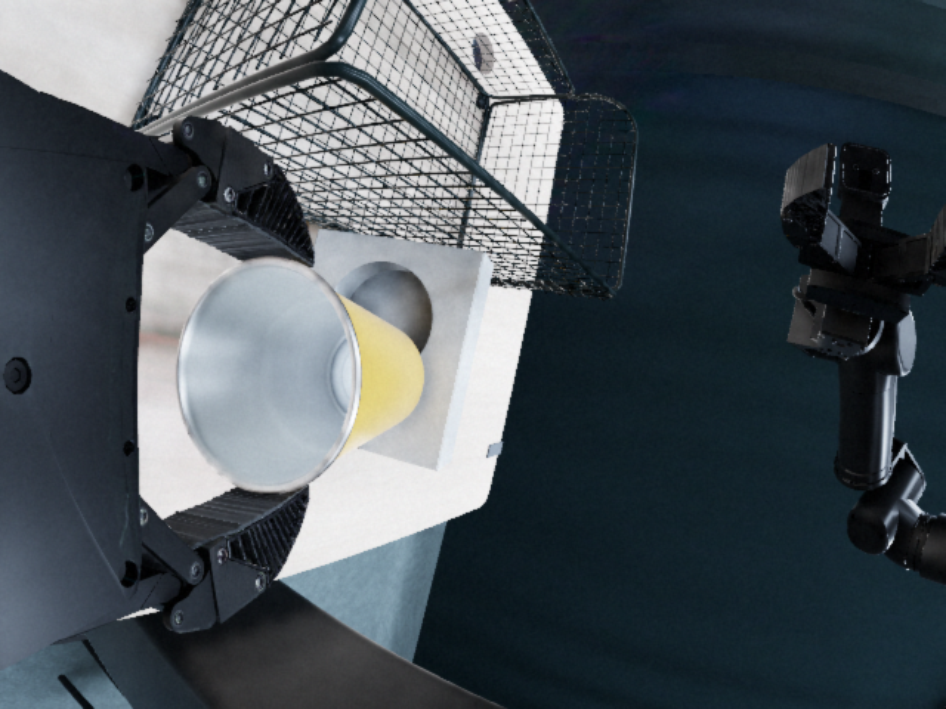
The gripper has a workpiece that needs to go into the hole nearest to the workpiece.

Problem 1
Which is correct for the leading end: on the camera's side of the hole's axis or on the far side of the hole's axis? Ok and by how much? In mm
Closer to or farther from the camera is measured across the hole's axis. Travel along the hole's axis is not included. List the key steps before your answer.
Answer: Leading end at (374, 376), hole at (376, 318)
Gap along the axis ≈ 2.7 mm
Pushed straight in, it lands at (376, 376)
Its miss has a component of 9.1 px towards the camera
Scale that way ≈ 1.58 px/mm
Offset = 9.1 / 1.58 = 5.8 mm
So: camera's side, 5.8 mm

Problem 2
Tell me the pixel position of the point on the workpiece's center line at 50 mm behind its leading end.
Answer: (333, 375)

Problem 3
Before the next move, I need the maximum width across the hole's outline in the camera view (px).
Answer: 117 px

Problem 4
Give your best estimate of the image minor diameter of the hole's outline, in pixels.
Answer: 106 px

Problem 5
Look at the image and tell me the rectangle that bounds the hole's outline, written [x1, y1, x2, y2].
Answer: [324, 261, 432, 377]

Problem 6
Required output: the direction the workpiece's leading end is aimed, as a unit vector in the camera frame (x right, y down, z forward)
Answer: [0.20, 0.05, 0.98]

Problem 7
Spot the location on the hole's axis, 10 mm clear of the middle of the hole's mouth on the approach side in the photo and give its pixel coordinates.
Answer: (369, 316)

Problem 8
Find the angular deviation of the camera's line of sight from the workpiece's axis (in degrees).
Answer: 23°

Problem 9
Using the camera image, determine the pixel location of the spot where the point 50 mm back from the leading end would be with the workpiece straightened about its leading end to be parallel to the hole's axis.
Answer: (333, 375)

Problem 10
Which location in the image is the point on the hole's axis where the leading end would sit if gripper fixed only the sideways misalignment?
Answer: (374, 318)

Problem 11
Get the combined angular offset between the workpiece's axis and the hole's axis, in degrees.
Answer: 0°
